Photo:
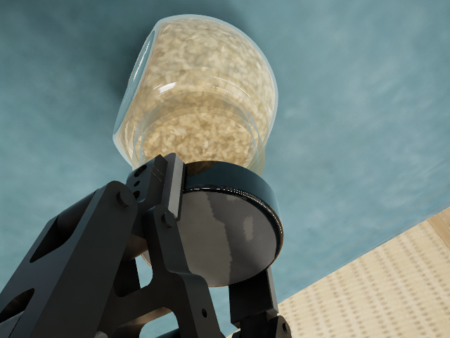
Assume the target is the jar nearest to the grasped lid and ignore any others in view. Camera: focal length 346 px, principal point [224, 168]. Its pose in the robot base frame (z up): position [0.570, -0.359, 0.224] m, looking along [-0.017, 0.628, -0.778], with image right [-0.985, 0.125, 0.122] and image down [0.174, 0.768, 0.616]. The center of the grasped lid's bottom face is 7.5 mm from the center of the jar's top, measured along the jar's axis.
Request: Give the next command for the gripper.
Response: Tilt the grasped lid's rear end 6° right, pivoting on its leading end. Move the grasped lid 2.4 mm left and 25.0 mm closer to the camera. Then guide it straight on.
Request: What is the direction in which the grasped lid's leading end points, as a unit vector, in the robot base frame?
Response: [-0.11, 0.04, -0.99]
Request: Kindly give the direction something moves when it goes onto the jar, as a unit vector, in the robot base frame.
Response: [0.00, 0.00, -1.00]
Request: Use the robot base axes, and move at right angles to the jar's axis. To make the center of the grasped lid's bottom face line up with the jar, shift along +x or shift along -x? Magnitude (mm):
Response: 0.5 mm +x
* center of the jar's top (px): [200, 166]
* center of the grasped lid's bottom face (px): [210, 214]
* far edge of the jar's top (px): [205, 212]
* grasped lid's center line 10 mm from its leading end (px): [210, 229]
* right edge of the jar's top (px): [265, 158]
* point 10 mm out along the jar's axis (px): [201, 180]
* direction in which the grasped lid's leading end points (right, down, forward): [-0.01, -0.60, 0.80]
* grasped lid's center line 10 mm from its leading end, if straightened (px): [212, 230]
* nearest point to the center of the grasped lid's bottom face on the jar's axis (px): [201, 176]
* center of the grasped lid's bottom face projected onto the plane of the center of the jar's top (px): [209, 204]
